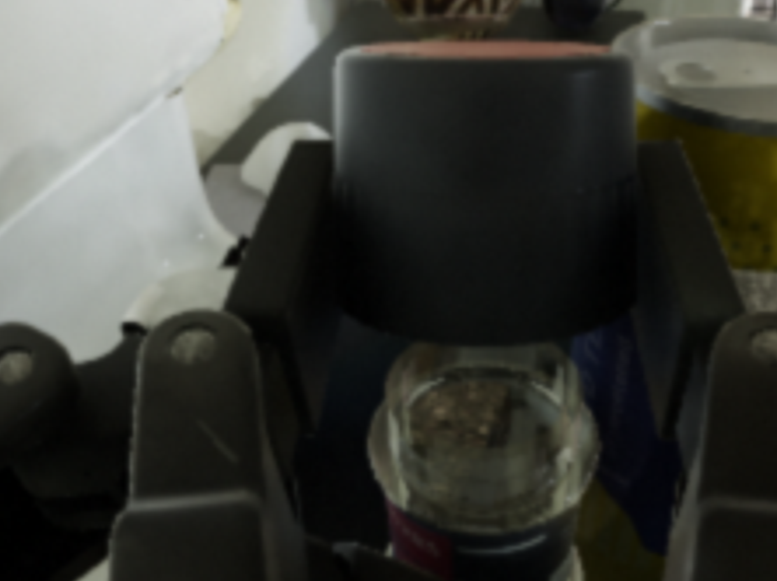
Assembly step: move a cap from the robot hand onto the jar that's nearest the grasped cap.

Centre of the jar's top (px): (484, 386)
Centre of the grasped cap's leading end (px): (485, 284)
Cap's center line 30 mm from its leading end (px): (485, 75)
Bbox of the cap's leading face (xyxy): [330, 239, 640, 349]
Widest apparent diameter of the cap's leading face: 311 px
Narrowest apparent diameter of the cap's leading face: 109 px
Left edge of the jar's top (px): (384, 383)
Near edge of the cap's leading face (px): (484, 349)
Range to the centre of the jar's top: 13.7 cm
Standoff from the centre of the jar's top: 2.64 cm
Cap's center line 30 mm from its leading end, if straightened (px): (487, 92)
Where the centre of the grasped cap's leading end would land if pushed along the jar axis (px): (484, 410)
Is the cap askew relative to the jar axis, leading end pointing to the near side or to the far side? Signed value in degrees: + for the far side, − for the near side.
-17
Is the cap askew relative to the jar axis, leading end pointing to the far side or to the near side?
Near side
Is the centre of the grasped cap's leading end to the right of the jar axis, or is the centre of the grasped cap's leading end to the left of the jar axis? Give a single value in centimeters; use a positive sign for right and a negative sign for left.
+0.01
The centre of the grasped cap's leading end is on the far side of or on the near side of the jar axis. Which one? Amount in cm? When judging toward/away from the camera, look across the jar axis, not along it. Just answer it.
Near side, 0.58 cm
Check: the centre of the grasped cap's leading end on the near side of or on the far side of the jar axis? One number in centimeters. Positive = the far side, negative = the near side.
-0.58
